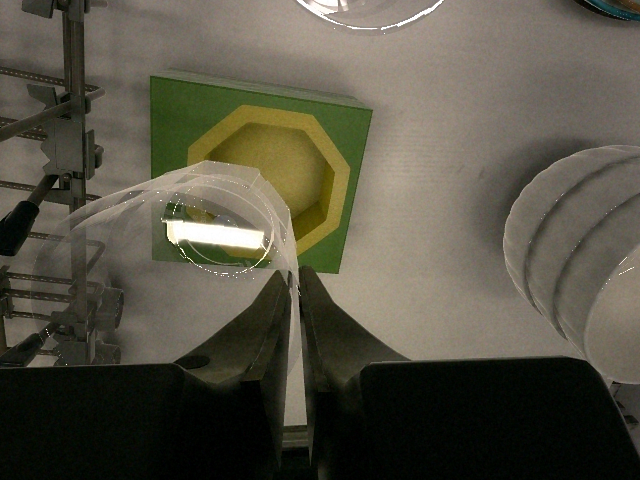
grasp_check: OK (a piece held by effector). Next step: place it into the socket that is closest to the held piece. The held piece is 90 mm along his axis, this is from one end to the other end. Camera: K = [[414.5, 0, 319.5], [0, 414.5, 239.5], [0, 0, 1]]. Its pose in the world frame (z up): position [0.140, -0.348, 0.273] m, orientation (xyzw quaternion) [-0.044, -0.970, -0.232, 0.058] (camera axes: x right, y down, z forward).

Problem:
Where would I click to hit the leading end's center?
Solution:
(226, 223)

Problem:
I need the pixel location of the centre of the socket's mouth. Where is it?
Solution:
(268, 190)

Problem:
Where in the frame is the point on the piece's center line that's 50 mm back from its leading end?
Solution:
(202, 265)

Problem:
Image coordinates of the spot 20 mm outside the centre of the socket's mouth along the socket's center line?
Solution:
(269, 203)

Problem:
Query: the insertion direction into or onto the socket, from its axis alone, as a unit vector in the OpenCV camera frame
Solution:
[-0.13, -0.45, 0.89]

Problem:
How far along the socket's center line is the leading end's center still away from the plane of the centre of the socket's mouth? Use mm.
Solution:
16.6 mm

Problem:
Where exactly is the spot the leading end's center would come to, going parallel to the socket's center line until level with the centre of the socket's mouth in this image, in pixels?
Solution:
(228, 210)

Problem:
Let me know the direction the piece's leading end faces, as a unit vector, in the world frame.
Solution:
[-0.12, 0.09, -0.99]

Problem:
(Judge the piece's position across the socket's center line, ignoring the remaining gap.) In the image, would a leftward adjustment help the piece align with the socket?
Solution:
No

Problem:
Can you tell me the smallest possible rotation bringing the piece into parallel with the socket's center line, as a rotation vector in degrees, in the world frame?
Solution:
[-5, -7, 0]

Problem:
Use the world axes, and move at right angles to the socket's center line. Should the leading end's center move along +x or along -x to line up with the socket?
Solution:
-x

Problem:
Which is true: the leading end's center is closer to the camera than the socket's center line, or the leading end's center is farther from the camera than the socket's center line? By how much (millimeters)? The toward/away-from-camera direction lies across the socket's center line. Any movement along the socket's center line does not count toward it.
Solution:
farther, 13.5 mm

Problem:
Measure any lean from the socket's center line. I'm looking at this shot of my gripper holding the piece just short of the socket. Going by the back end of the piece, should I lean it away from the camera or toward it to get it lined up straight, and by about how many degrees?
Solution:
Away from the camera, 4°

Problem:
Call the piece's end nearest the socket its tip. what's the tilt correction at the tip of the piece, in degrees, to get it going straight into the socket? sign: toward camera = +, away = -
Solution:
+4°

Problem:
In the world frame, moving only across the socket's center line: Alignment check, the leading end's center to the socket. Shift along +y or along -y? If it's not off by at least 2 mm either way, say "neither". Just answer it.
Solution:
-y

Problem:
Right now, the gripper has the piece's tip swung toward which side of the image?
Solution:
Right

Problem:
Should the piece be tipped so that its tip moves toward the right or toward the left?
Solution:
Its tip should move toward the left.
